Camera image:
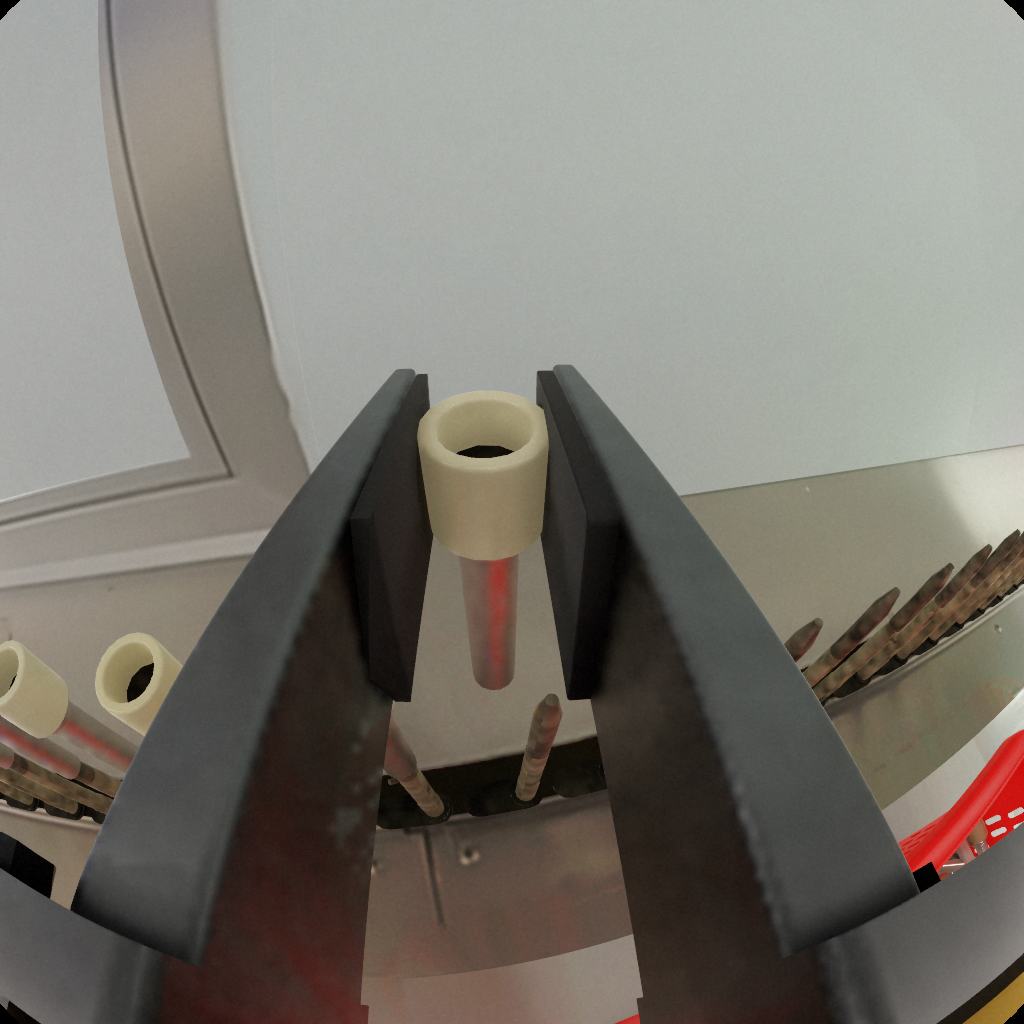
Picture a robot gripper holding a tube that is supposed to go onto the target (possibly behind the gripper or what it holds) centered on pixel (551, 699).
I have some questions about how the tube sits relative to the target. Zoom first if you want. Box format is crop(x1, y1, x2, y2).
crop(410, 580, 610, 780)
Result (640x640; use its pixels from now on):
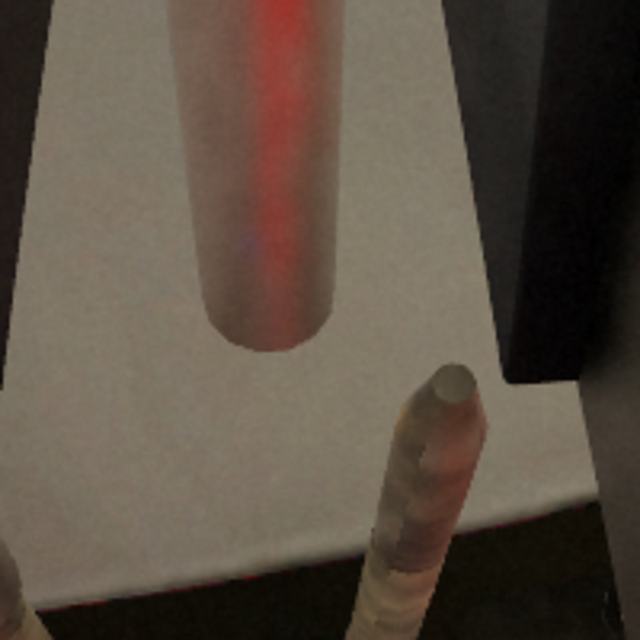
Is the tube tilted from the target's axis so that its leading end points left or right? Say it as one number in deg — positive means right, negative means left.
1
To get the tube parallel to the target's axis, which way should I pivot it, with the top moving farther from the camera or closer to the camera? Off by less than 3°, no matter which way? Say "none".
none
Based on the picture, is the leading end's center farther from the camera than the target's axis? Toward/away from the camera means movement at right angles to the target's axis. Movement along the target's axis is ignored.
yes
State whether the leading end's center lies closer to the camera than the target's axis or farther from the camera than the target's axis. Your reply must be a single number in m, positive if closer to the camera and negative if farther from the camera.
-0.0063
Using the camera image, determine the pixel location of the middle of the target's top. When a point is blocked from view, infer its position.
(454, 382)
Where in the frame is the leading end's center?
(268, 292)
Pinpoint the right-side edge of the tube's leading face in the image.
(334, 300)
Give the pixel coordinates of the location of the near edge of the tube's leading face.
(259, 352)
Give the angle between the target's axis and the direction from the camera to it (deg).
22°
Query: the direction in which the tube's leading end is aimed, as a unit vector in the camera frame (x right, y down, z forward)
[-0.01, 0.70, 0.72]
